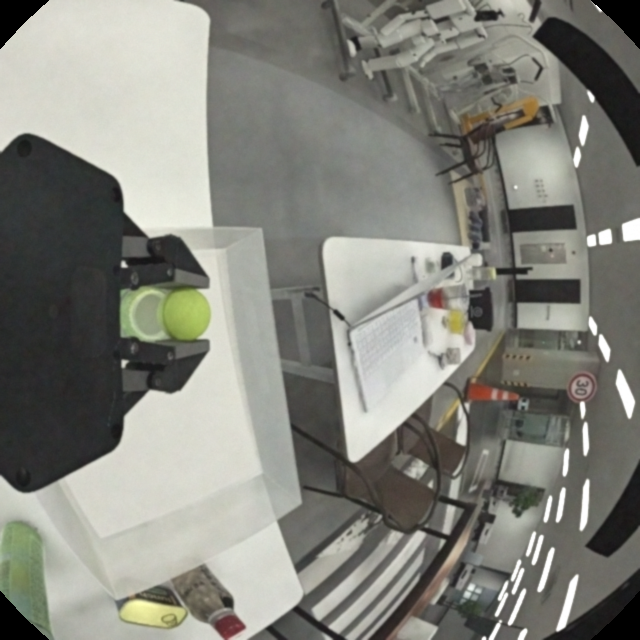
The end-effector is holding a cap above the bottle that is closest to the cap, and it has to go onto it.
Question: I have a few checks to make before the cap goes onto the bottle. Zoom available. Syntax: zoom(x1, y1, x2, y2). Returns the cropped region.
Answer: zoom(100, 270, 230, 400)
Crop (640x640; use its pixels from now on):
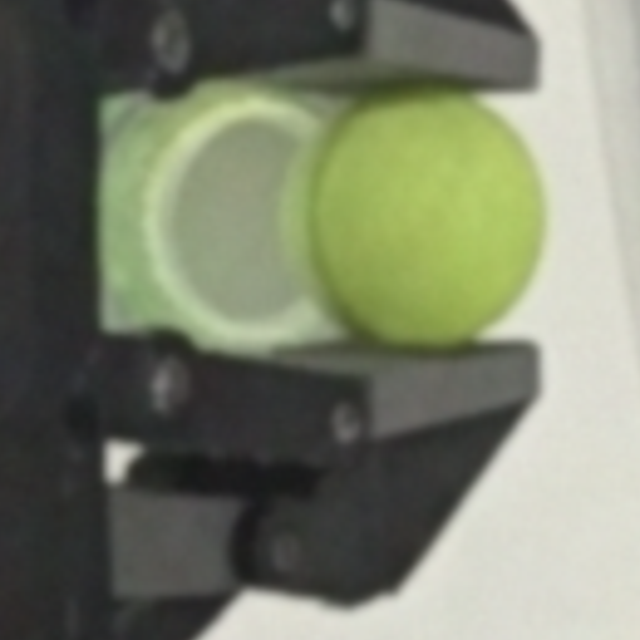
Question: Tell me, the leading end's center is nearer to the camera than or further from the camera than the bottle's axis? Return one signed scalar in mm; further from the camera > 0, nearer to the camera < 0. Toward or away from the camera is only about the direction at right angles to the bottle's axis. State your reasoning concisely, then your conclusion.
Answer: Leading end at (400, 218), bottle at (276, 222)
Gap along the axis ≈ 4.6 mm
Pushed straight on, it lands at (388, 218)
Its miss has a component of 112.5 px further from the camera
Scale that way ≈ 7.79 px/mm
Offset = 112.5 / 7.79 = 14.4 mm
Final answer: +14.4
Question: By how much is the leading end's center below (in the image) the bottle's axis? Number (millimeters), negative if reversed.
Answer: -1.0
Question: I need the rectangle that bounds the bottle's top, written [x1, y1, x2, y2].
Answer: [172, 114, 376, 331]
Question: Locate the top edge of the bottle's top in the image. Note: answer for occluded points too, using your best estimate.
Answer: (281, 111)
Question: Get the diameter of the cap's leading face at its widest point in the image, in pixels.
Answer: 255 px
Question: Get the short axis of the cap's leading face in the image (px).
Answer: 232 px
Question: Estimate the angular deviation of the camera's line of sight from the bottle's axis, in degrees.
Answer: 13 deg
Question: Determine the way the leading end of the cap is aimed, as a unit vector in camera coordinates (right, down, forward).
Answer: [-0.71, -0.01, 0.70]
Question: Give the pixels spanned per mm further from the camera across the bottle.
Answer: 7.9
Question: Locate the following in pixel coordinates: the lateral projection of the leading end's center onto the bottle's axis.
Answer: (284, 223)
